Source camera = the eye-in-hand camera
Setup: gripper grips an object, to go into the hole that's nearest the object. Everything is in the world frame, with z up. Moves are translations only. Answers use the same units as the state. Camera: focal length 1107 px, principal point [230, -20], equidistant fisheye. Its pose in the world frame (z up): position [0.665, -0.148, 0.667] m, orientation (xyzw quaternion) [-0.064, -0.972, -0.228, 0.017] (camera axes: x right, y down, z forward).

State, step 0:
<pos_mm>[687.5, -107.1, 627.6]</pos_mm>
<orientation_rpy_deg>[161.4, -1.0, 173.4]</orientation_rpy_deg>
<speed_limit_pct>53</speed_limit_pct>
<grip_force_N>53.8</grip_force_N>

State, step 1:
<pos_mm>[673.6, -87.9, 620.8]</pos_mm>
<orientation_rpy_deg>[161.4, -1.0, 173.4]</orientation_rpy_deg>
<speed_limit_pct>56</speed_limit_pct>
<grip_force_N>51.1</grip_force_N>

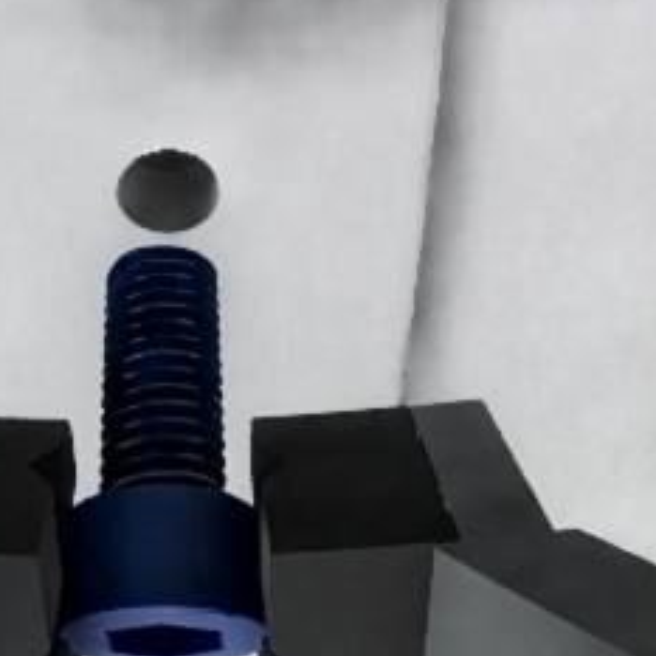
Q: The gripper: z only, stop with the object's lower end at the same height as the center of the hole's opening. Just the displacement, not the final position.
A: [0.0, 0.0, -16.3]

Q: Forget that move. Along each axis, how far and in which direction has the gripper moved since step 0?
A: [-13.9, 19.2, -6.8]
